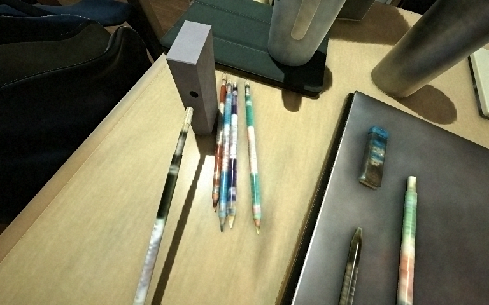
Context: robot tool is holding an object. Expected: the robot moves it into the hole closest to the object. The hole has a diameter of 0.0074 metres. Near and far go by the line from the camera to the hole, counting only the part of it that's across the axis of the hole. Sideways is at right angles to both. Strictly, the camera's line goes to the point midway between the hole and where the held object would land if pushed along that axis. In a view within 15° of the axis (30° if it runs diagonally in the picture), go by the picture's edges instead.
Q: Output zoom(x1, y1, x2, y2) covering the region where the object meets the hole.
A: zoom(130, 60, 230, 160)
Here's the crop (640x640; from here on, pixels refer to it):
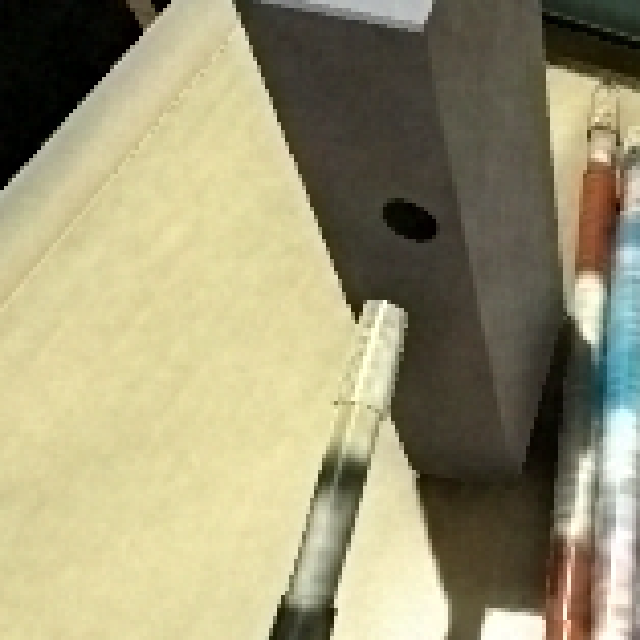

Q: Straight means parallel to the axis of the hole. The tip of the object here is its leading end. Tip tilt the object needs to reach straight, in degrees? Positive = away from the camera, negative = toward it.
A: +12°

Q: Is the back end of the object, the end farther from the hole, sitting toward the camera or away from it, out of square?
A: Away from it

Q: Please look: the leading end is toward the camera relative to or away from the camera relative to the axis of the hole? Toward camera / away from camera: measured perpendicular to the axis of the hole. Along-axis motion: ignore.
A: away

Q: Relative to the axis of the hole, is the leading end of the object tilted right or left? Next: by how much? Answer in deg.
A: left, 5°

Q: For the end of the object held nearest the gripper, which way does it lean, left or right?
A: right
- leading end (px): (387, 306)
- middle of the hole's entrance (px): (410, 221)
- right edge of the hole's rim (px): (437, 233)
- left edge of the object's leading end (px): (365, 298)
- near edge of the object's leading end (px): (390, 299)
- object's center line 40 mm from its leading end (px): (313, 590)
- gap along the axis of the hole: 7 mm
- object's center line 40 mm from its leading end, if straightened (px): (291, 569)
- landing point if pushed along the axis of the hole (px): (402, 265)
